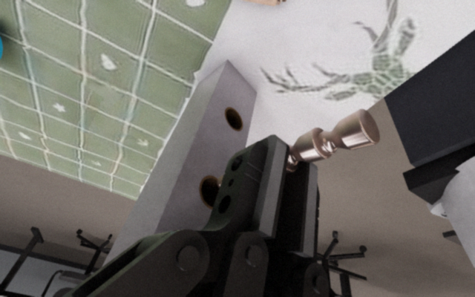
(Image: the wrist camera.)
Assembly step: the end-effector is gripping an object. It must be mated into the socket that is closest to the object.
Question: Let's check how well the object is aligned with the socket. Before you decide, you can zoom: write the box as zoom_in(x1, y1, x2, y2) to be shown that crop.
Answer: zoom_in(160, 130, 260, 230)
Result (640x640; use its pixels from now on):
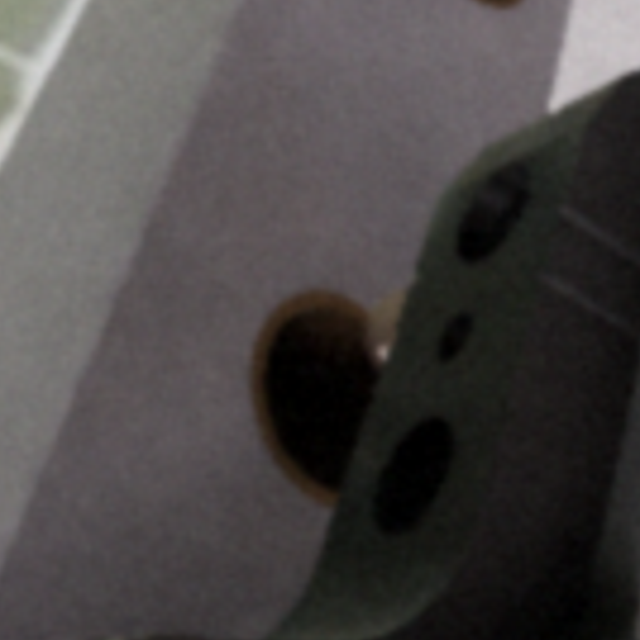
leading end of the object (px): [402, 342]
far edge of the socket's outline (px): [399, 374]
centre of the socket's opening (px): [338, 398]
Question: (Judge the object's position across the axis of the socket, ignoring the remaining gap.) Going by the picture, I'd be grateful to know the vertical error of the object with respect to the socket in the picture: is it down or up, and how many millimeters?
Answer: Up, 3 mm
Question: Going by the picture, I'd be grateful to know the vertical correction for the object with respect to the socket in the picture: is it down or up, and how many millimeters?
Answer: Down, 3 mm
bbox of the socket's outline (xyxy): [264, 306, 407, 493]
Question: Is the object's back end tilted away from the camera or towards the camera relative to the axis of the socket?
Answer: towards
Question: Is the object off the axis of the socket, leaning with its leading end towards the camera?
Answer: no
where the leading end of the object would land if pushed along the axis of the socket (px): [326, 371]
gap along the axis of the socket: 9 mm
